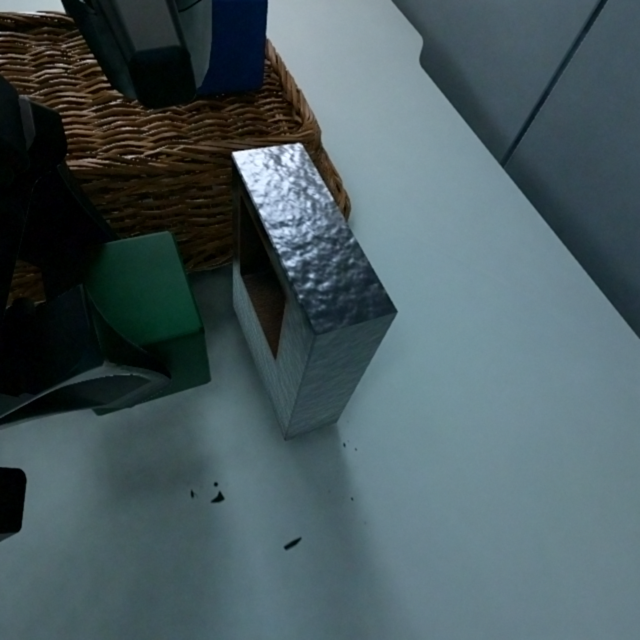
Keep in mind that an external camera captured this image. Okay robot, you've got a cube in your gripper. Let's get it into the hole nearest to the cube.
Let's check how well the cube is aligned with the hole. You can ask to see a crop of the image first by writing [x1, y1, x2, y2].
[10, 110, 320, 420]
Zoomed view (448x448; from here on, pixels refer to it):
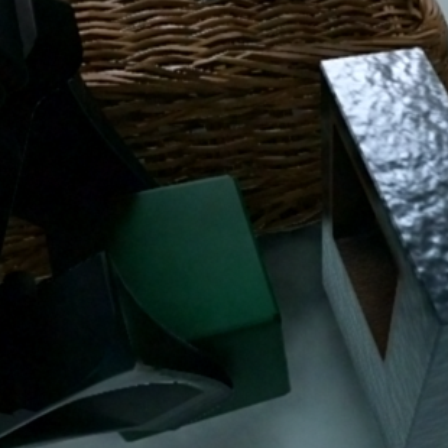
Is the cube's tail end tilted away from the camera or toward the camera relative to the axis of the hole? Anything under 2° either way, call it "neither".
neither
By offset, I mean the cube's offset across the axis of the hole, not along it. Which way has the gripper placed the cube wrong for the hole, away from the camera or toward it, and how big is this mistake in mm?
Away from the camera, 11.4 mm.
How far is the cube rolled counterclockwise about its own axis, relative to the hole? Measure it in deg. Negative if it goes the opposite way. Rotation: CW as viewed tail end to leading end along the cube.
-2
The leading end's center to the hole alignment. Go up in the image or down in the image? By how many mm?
Up, 4.6 mm
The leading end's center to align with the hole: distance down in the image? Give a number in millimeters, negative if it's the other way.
-4.6
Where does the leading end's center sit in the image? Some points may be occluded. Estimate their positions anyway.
(265, 289)
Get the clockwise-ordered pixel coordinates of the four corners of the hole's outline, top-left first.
(333, 120), (399, 269), (384, 365), (332, 236)
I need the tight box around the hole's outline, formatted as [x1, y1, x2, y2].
[332, 120, 399, 365]
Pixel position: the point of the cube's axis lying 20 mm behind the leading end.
(195, 306)
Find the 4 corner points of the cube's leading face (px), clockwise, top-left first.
(235, 170), (282, 318), (293, 394), (253, 267)
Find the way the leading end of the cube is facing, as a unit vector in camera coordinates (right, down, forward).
[0.92, -0.26, 0.31]
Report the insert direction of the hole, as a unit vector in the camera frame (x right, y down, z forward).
[0.91, -0.26, 0.33]
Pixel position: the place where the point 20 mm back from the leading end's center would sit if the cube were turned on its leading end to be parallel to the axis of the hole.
(195, 306)
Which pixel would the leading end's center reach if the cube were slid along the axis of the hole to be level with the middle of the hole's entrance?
(355, 266)
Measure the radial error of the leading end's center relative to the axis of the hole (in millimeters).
12.3 mm
